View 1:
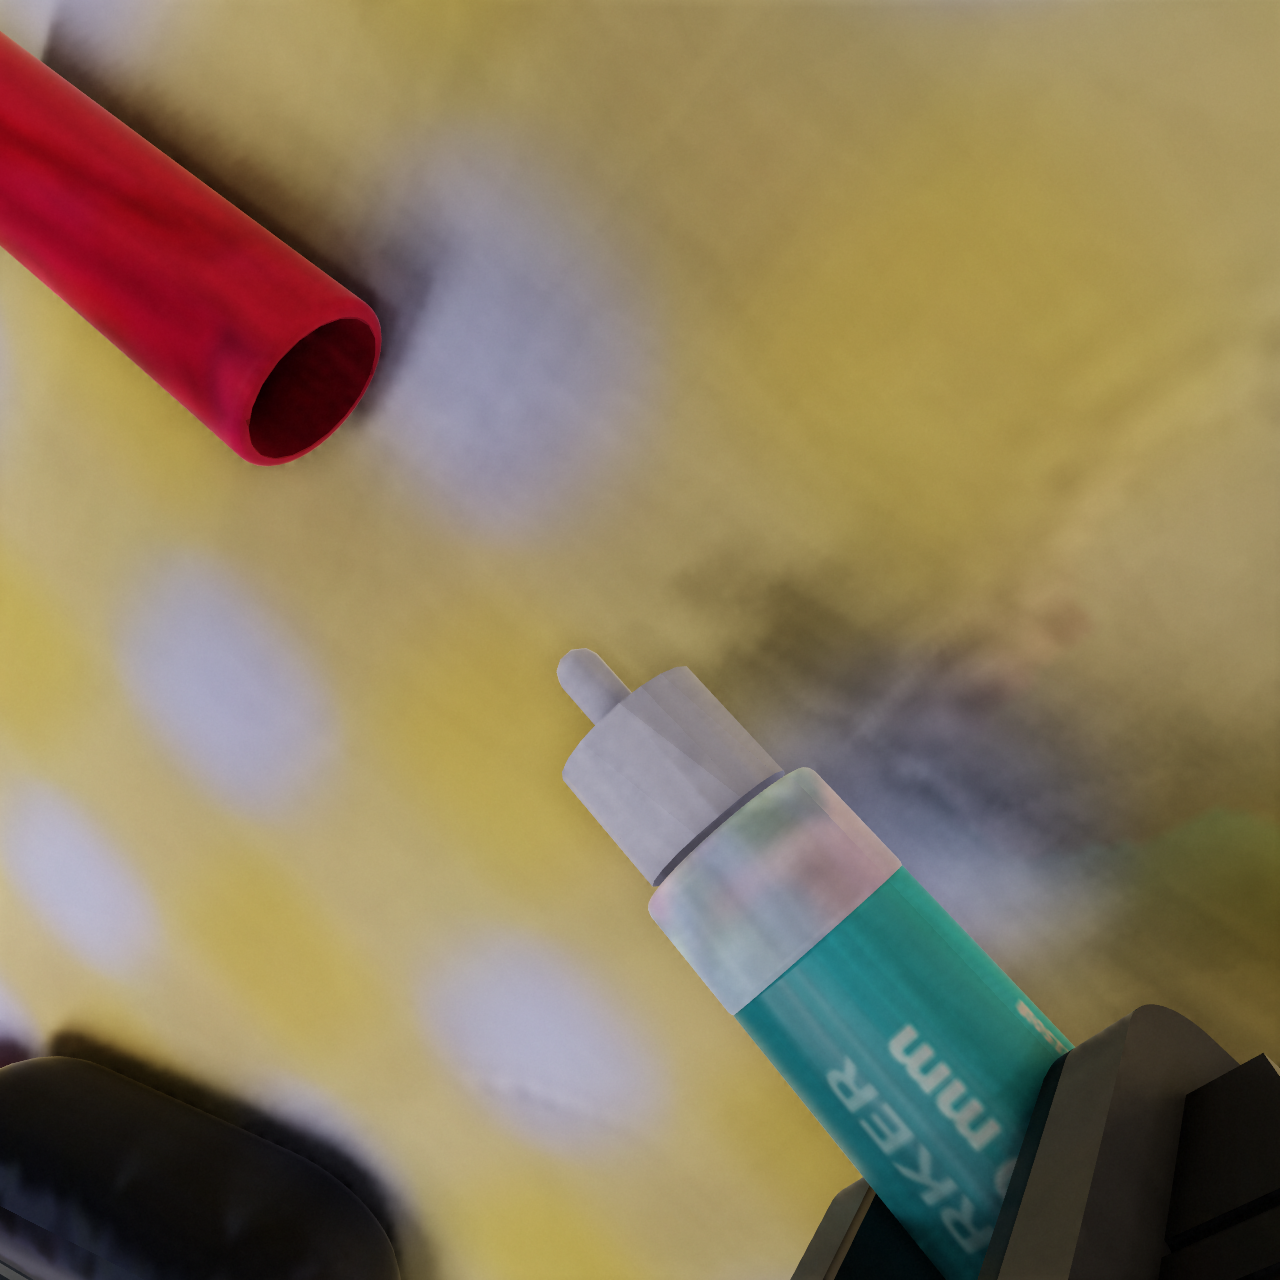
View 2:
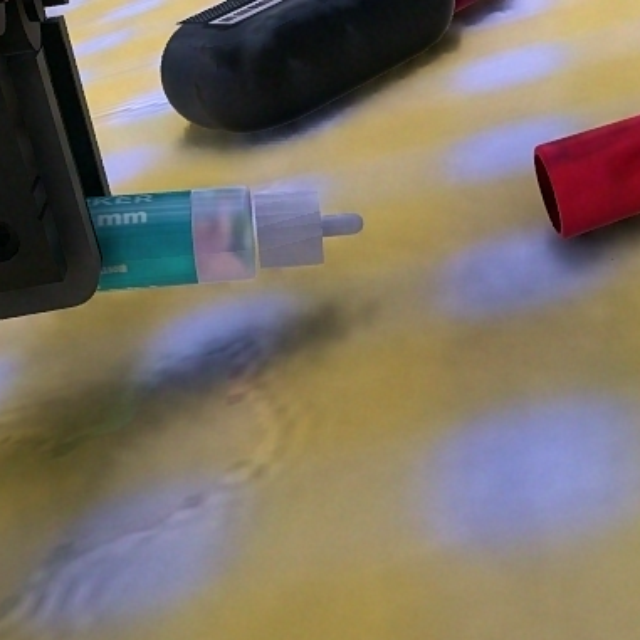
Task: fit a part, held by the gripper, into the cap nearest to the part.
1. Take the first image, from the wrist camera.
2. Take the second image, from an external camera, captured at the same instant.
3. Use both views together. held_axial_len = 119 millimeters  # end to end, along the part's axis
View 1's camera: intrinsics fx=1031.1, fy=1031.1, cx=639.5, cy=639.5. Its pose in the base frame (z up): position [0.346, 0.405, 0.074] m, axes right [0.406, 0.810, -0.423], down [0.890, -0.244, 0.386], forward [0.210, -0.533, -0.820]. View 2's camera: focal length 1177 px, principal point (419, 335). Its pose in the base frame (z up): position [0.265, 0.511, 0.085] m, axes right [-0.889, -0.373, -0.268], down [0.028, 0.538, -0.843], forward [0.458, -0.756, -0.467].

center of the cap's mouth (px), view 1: (313, 389)
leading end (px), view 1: (566, 655)
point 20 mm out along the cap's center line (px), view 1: (499, 538)
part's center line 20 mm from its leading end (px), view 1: (744, 856)
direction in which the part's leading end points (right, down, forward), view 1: [-0.65, -0.70, 0.30]
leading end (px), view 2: (363, 222)
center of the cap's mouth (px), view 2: (548, 193)
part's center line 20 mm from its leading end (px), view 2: (241, 233)
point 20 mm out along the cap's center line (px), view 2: (433, 230)
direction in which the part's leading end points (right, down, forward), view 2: [0.99, -0.09, 0.12]
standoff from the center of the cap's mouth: 30.6 mm
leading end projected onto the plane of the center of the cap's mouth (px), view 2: (540, 165)
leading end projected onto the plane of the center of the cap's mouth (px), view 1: (268, 413)

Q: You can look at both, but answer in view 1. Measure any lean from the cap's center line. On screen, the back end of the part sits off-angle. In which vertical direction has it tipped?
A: Down

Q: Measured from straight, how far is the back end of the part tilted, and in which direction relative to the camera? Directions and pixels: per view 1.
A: 11.0°, toward the camera

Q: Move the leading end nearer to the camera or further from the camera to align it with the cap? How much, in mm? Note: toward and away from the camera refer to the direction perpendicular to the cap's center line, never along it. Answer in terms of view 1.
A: further, 3.0 mm

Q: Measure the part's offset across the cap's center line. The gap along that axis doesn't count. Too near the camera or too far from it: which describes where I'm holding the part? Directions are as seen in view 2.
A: Too near the camera.

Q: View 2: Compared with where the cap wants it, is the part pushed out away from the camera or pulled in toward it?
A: Pulled in
